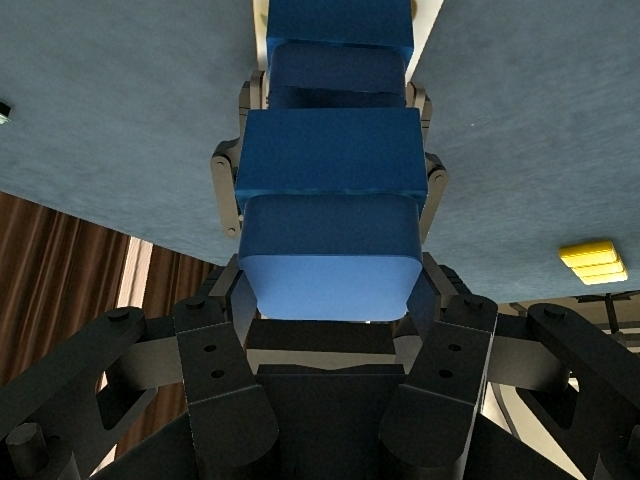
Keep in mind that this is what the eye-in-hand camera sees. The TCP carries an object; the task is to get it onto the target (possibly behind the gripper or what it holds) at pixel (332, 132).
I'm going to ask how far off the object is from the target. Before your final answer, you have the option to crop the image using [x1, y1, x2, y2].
[210, 0, 560, 350]
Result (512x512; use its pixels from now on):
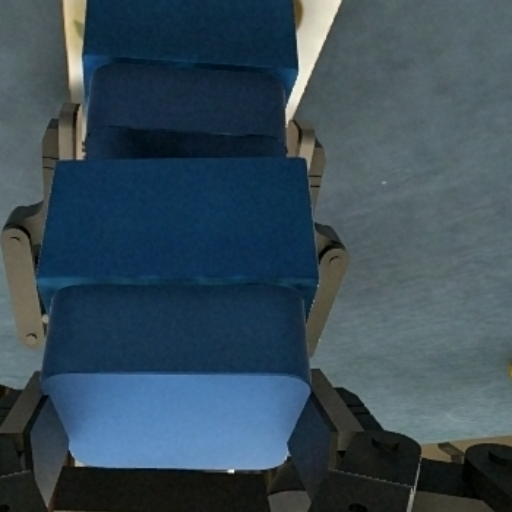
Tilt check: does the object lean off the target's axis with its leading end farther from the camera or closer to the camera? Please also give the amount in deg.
farther, 9°
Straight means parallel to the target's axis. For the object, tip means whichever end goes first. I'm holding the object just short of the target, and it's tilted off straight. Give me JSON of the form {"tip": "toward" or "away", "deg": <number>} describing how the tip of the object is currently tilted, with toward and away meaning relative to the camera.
{"tip": "away", "deg": 9}
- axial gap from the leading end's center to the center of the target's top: 23 mm
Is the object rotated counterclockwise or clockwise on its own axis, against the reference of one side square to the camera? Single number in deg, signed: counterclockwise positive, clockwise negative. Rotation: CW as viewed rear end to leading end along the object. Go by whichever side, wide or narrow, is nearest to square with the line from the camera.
+2
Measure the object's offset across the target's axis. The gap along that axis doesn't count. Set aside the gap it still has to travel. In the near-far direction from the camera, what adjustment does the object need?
Move it farther from the camera.
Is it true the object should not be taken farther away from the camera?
No
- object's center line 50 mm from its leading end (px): [177, 394]
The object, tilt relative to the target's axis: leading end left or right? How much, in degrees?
0°
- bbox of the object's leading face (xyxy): [53, 156, 308, 303]
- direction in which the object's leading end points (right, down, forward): [0.03, -0.87, 0.50]
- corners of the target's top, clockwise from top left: [81, 124], [295, 137], [252, 245], [91, 236]
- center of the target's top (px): [179, 193]
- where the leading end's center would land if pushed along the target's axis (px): [182, 176]
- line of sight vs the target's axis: 55°
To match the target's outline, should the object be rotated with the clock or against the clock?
with
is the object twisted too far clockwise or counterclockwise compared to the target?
counterclockwise
